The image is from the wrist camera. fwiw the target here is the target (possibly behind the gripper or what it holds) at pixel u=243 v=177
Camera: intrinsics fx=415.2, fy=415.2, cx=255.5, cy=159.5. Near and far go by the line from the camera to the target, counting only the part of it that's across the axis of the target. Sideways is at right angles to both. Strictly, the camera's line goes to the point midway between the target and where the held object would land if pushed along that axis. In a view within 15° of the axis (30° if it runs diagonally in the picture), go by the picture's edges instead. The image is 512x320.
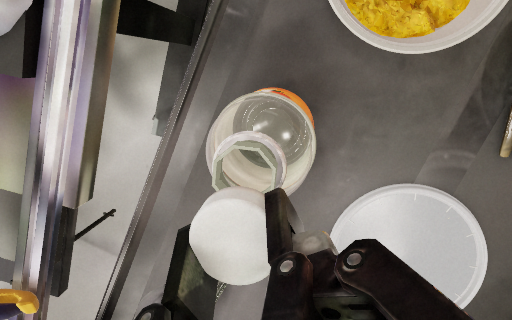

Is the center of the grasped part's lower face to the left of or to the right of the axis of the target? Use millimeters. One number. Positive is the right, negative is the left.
8.3
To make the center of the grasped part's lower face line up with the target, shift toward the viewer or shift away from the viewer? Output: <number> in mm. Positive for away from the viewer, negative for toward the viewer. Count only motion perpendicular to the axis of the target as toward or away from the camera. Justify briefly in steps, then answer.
Leading end at (241, 227), target at (243, 177)
Gap along the axis ≈ 21.0 mm
Pushed straight on, it lands at (248, 209)
Its miss has a component of 26.4 px away from the viewer
Scale that way ≈ 2.18 px/mm
Offset = 26.4 / 2.18 = 12.1 mm
So: -12.1
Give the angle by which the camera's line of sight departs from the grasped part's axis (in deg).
27°
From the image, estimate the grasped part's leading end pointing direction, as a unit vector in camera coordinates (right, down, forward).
[0.16, -0.26, 0.95]
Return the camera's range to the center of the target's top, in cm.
17.9 cm
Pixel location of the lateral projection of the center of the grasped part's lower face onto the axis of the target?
(234, 191)
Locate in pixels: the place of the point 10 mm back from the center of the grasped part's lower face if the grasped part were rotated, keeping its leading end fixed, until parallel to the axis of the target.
(236, 238)
